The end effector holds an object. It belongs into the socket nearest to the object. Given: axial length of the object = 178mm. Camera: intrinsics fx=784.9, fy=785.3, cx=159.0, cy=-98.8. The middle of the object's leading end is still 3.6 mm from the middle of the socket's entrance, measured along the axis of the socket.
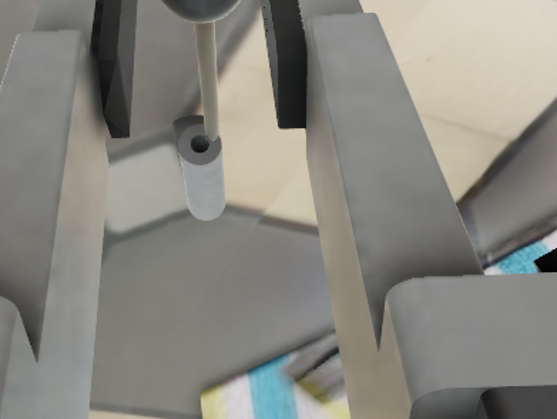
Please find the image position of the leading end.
(213, 138)
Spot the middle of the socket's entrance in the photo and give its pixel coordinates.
(199, 144)
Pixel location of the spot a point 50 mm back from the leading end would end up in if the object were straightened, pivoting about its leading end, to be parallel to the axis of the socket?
(206, 55)
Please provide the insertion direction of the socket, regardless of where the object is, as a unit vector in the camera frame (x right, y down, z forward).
[0.09, 0.66, 0.75]
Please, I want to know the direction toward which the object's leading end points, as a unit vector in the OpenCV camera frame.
[0.08, 0.53, 0.85]
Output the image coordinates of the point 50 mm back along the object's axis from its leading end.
(208, 84)
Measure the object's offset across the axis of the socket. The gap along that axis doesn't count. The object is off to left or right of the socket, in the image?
Right
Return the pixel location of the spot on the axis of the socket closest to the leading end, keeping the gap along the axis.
(199, 139)
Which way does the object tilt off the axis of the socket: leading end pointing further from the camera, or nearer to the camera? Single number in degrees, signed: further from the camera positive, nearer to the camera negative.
9.2
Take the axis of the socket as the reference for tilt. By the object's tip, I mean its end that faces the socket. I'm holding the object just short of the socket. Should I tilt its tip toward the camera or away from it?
Toward the camera.
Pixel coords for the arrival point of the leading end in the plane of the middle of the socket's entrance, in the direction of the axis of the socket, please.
(213, 143)
